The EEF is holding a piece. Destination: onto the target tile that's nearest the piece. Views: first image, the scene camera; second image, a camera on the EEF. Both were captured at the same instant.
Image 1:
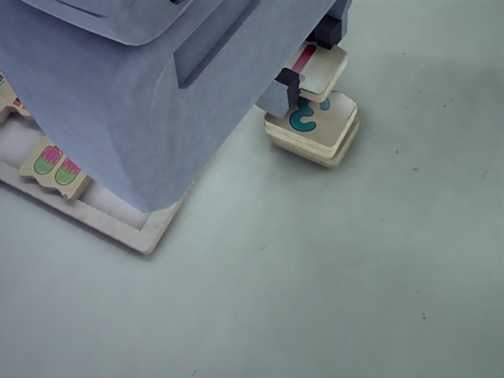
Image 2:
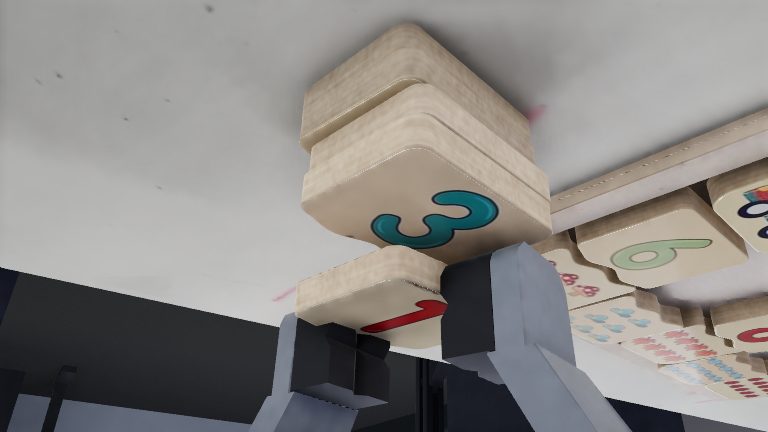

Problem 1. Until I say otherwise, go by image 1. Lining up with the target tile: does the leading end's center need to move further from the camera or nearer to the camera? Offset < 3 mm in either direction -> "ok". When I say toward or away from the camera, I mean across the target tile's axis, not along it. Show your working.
Image 1: leading end at (302, 68), target tile at (310, 109)
Image 2: leading end at (404, 291), target tile at (426, 224)
Let g be the gap along the axis, d the offset away from image 1's camera, and s the offset to the right in image 1
s ≈ -2.2 mm
In image 1 it looks 18.8 mm out along the axis: 0.55 g + 0.83 d + 0.01 s = 18.8
In image 2 it looks 12.7 mm out along the axis: 0.88 g + 0.46 d - 0.15 s = 12.7
Solving: g = 3.4 mm, d = 20.4 mm
So: Nearer
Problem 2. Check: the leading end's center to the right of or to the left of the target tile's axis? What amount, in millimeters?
2.2 mm left
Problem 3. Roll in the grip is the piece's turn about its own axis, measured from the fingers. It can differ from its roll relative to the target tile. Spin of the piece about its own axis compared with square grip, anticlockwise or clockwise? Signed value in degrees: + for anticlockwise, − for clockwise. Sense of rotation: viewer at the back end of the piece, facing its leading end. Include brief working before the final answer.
Across its leading end, its midline runs from (269, 57) to (337, 80)
Square in the fingers, that would run from (271, 55) to (335, 83)
So it's rolled about 5° anticlockwise
So: 5
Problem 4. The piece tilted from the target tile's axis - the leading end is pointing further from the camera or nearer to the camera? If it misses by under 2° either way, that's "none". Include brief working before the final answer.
If it were straight, the piece would be seen about 38° from end-on
It's seen about 39° from end-on
Its back end leans 39 - 38 = 1° further from the camera, so its leading end points nearer to the camera
So: none
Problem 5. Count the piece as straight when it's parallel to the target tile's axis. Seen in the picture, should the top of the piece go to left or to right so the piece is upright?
right
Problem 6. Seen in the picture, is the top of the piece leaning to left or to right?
left
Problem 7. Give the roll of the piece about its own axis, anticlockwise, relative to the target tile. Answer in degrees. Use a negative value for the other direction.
-1
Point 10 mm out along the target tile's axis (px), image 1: (309, 96)
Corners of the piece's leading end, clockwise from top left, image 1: (284, 35), (351, 57), (322, 104), (254, 79)
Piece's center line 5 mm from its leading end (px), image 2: (405, 316)
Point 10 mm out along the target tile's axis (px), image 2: (426, 280)
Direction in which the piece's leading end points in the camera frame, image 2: [-0.02, -0.89, 0.46]
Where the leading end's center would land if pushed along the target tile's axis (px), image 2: (405, 274)
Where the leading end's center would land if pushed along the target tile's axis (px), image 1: (303, 73)
